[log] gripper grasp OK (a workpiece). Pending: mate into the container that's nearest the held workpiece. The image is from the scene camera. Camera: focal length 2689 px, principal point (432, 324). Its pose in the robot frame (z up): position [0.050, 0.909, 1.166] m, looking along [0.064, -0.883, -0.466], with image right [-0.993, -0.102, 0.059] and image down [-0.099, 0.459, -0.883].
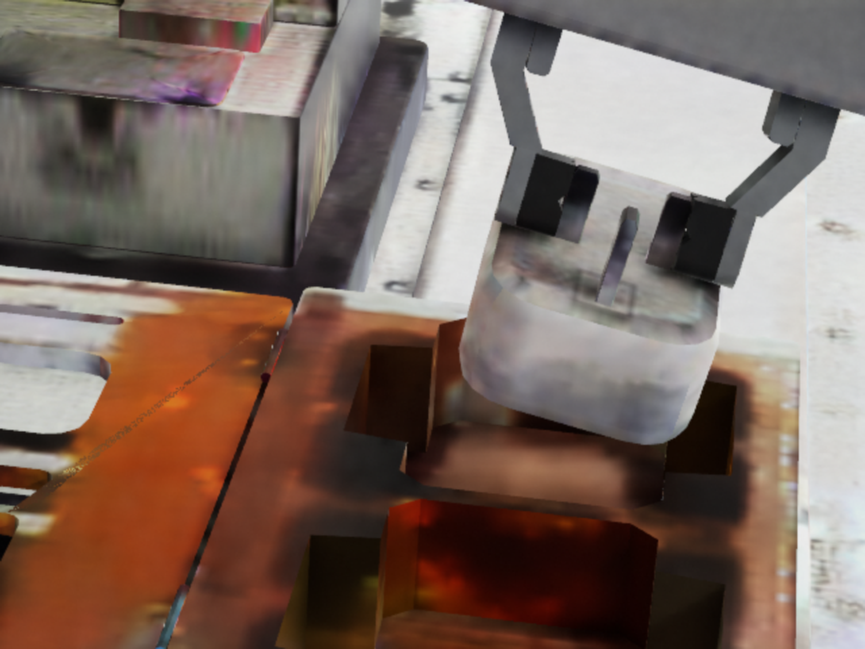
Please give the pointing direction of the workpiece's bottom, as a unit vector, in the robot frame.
[0.19, -0.05, -0.98]

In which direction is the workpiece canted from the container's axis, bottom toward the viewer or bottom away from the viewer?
away

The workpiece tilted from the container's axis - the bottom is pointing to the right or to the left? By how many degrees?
11 degrees left

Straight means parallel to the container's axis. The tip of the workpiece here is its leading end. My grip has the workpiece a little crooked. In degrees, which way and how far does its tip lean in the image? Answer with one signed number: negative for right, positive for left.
11°

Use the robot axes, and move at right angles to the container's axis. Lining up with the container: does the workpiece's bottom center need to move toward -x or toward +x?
+x

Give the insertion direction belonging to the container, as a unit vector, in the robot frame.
[0.00, 0.00, -1.00]

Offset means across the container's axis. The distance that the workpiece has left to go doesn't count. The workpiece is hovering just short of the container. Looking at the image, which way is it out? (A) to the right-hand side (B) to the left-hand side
A

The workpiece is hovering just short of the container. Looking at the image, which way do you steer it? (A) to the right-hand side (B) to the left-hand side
B

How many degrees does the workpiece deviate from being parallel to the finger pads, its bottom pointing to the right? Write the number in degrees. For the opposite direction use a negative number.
0

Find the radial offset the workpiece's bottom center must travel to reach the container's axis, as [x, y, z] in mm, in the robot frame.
[6.5, 0.6, 0.0]
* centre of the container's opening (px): (546, 407)
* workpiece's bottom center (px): (579, 346)
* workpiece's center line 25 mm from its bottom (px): (607, 258)
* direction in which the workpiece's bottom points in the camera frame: [-0.24, 0.82, 0.51]
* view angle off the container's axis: 61 degrees
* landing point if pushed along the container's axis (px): (573, 409)
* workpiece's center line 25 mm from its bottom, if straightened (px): (588, 252)
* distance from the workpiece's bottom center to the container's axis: 6.6 mm
